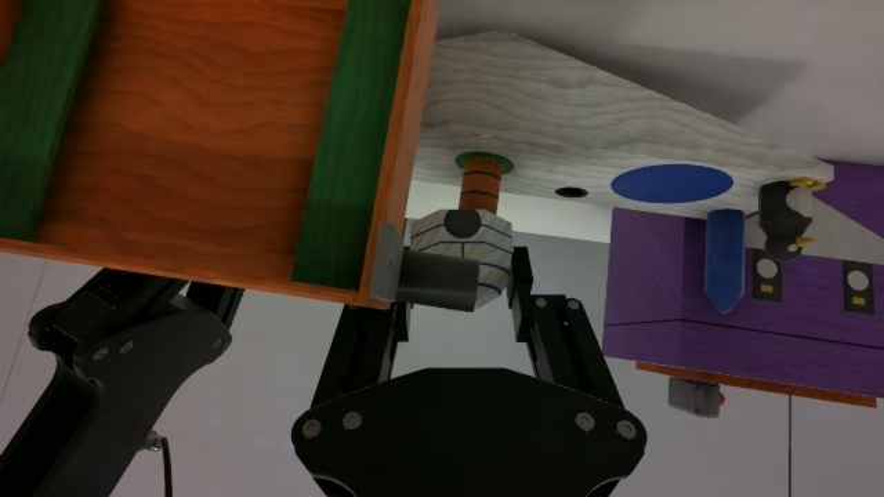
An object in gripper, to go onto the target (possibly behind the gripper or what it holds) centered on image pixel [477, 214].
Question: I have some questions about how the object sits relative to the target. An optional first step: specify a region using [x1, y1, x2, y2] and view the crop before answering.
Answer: [380, 130, 550, 300]
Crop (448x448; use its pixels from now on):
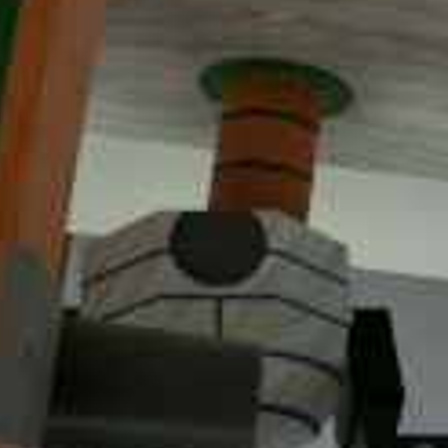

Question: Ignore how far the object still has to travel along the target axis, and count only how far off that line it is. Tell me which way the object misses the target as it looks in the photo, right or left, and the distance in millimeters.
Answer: Left, 5.5 millimeters

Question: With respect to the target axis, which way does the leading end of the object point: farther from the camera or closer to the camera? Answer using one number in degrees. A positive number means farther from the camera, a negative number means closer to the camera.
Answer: 11

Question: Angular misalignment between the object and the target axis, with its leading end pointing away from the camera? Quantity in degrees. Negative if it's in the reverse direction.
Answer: 11

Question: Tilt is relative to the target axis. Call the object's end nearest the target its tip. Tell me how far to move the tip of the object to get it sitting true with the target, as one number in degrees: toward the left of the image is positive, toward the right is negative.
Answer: -8°

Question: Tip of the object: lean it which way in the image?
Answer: Right
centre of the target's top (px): [256, 222]
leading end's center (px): [213, 267]
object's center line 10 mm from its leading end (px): [214, 329]
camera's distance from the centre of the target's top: 17.1 cm
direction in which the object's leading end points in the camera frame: [0.00, -0.93, 0.38]
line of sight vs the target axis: 74°
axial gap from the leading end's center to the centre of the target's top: 7.6 mm
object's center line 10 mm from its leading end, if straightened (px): [203, 332]
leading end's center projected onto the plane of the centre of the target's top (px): [220, 218]
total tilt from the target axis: 14°
